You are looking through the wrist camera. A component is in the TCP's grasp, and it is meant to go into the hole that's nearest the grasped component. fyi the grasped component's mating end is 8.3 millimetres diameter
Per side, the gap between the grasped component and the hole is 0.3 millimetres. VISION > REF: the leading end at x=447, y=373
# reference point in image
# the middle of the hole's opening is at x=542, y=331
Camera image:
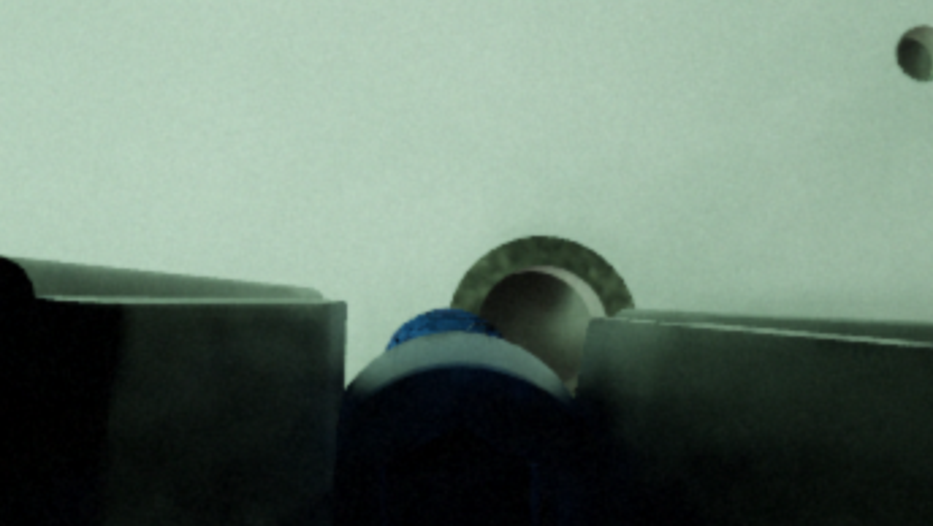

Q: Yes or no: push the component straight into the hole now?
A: No. Tilt the component's tail end 10° toward the top of the picture, pivoting on its leading end. Shift the component 6.5 mm to the right and 2.6 mm toward the top of the picture. Then slide it straight in.
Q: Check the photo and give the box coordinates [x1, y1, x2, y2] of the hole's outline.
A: [476, 265, 609, 397]
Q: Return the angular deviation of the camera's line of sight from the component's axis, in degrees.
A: 12
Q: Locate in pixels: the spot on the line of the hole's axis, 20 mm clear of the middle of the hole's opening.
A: x=571, y=330
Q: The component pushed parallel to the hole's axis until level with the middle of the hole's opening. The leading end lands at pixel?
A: x=445, y=369
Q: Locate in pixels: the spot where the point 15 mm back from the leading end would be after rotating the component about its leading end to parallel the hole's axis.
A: x=450, y=381
